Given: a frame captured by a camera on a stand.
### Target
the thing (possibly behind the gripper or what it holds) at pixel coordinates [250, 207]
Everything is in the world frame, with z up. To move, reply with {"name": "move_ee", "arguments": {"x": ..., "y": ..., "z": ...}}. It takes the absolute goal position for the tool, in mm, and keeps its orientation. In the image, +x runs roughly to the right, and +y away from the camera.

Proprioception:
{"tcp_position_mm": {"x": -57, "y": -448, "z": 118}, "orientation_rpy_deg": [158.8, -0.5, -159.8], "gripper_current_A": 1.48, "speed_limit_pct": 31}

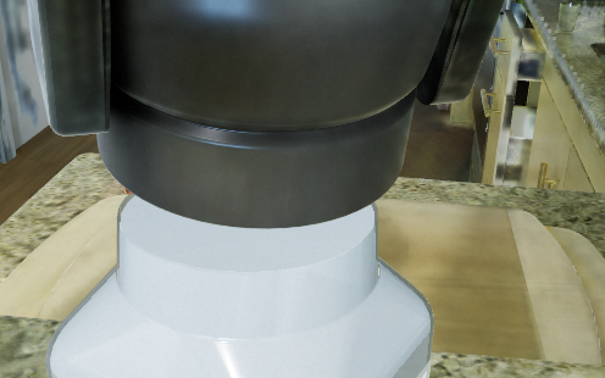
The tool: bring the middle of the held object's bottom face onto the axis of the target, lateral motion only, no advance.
{"name": "move_ee", "arguments": {"x": -58, "y": -448, "z": 118}}
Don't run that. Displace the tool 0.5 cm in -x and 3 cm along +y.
{"name": "move_ee", "arguments": {"x": -62, "y": -418, "z": 118}}
